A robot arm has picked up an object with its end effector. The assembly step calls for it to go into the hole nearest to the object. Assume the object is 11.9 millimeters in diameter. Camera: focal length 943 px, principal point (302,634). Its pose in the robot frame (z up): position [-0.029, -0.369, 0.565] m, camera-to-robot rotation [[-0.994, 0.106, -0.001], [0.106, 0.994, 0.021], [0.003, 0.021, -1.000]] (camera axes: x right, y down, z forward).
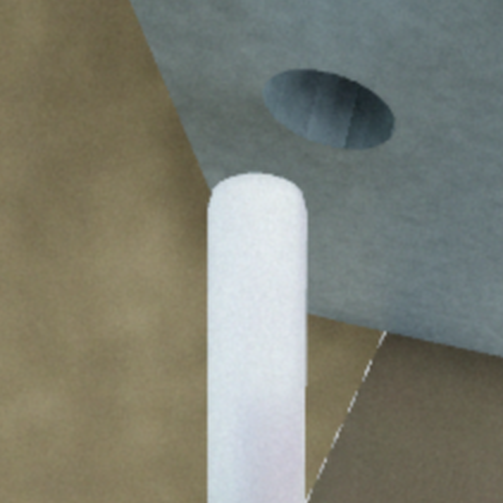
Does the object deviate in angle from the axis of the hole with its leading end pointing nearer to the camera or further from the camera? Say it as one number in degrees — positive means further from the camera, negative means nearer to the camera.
5
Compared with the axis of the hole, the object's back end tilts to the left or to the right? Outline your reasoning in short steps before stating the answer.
Leading end at (257,191)
30 mm back along its center line: (256,434)
If it were straight, that would be at (198,430)
The difference has a component of 57.0 px to the right
At about 8.28 px/mm, that's 57.0 / 8.28 = 6.9 mm
Its back end leans asin(6.9 / 30) = 13° that way, so its leading end points to the left
Answer: Right
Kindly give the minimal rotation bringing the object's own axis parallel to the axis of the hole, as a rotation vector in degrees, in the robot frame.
[-3, 1, -14]
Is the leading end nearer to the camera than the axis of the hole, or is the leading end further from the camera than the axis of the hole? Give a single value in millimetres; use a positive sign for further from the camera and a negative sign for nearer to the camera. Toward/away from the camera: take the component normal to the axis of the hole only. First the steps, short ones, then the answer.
Leading end at (257,191), hole at (329,111)
Gap along the axis ≈ 10.4 mm
Pushed straight in, it lands at (277,107)
Its miss has a component of 11.9 px further from the camera
Scale that way ≈ 4.26 px/mm
Offset = 11.9 / 4.26 = 2.8 mm
Answer: 2.8
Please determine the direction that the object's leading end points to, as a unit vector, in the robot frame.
[-0.11, -0.99, -0.06]
